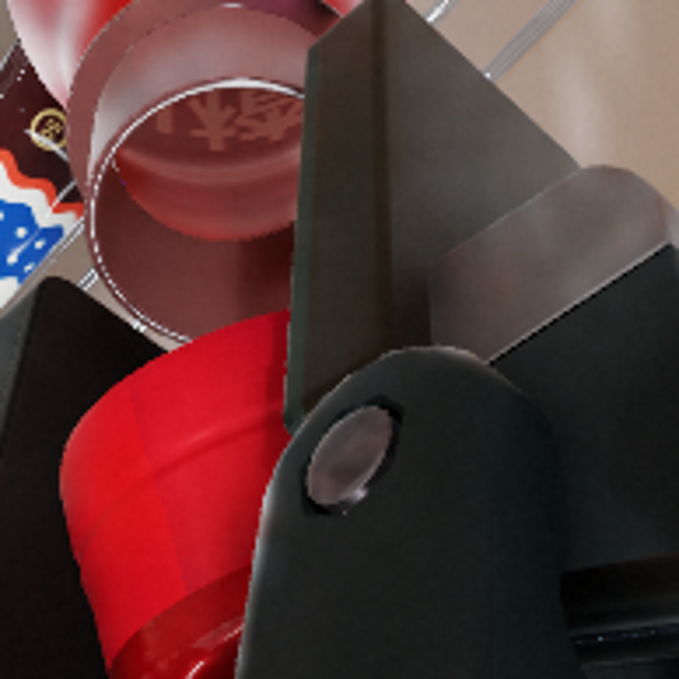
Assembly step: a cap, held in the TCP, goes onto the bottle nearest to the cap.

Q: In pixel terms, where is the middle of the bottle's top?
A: [238, 223]
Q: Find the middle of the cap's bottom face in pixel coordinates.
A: [271, 423]
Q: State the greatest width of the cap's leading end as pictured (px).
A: 439 px
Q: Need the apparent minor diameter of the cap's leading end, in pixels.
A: 192 px
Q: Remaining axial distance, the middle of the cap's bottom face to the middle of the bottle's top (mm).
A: 21.4 mm
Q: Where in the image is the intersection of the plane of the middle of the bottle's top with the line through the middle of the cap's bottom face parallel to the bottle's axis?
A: [251, 268]
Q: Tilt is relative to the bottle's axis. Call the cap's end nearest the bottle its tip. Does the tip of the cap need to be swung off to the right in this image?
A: Yes.
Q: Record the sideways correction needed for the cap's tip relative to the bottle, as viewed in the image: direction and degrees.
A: Right, 10°
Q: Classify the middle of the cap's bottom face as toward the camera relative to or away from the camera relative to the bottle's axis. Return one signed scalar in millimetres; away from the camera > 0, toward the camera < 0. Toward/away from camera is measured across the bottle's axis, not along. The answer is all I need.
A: +4.1
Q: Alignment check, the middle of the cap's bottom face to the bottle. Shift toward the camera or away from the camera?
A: toward
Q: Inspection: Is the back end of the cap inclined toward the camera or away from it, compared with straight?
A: The back end is inclined 29° away from the camera.
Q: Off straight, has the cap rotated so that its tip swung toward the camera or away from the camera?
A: Toward the camera
